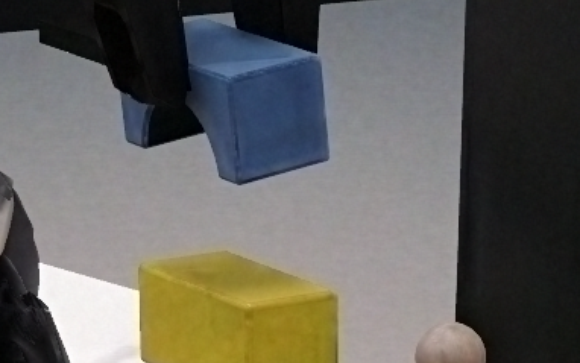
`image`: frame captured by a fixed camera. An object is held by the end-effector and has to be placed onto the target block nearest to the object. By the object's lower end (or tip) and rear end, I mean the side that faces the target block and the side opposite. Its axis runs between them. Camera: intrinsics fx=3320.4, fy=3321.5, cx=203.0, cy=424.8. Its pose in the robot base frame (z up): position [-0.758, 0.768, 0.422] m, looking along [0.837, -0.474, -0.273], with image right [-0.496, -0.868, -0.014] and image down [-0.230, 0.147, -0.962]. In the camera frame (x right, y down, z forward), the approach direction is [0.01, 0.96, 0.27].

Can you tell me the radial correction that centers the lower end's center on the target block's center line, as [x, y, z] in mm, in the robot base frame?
[-7.5, 1.7, 0.0]
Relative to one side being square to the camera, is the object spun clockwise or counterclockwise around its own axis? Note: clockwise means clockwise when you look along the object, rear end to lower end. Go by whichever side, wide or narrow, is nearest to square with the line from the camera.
counterclockwise
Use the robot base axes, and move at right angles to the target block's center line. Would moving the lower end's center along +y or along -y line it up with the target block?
+y
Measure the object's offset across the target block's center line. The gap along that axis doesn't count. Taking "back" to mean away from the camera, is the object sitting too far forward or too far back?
too far back
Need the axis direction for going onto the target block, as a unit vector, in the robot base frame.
[0.00, 0.00, -1.00]
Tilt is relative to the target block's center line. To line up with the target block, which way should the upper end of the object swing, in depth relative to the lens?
Away from the lens
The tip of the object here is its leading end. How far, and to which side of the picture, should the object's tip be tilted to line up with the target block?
5° to the left
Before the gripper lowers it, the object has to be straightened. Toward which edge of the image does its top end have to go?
Right
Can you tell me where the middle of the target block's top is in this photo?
(236, 275)
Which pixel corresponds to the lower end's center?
(226, 151)
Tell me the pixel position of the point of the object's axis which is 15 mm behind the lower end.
(220, 98)
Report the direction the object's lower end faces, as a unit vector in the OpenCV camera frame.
[0.10, 0.93, 0.36]
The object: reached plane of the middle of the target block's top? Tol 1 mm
no
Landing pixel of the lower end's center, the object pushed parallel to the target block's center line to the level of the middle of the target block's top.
(227, 269)
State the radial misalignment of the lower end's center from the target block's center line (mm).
7.7
